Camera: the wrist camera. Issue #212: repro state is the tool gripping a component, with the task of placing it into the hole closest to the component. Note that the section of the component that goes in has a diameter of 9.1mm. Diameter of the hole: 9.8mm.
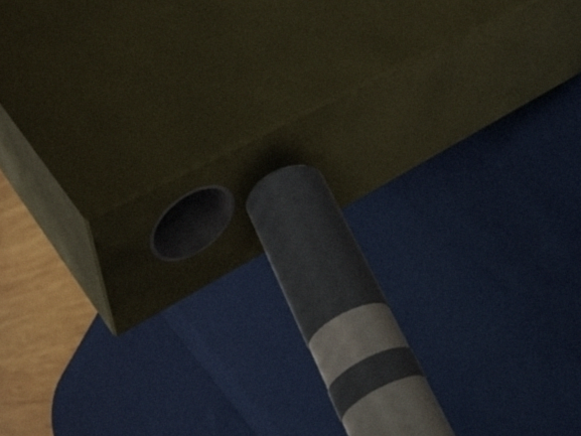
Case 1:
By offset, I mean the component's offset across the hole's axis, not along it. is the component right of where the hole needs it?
yes

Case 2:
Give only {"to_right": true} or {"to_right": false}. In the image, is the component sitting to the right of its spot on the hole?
{"to_right": true}

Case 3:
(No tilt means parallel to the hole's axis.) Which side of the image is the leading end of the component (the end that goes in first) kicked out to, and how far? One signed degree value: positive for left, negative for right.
-15°

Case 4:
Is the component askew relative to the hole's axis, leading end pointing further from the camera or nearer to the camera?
nearer

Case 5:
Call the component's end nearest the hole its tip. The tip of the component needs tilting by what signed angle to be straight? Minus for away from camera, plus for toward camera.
-2°

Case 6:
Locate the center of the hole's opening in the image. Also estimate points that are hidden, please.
(193, 223)

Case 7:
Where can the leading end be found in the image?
(282, 187)

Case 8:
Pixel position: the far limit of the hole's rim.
(211, 240)

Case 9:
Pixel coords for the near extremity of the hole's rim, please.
(174, 205)

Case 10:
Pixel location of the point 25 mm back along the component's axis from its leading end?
(379, 390)

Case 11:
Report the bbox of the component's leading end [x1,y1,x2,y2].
[243, 161, 320, 213]

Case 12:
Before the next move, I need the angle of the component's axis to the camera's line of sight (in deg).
59 degrees

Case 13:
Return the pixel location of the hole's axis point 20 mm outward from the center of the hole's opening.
(300, 352)

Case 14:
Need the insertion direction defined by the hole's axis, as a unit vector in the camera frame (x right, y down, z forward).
[-0.63, -0.57, 0.53]

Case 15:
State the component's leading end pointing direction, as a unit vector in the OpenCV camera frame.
[-0.42, -0.74, 0.53]

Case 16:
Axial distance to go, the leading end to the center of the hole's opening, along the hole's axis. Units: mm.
3.5 mm

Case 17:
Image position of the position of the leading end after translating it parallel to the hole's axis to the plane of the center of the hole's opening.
(264, 169)

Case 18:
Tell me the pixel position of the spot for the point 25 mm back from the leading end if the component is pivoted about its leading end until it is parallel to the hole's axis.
(433, 346)
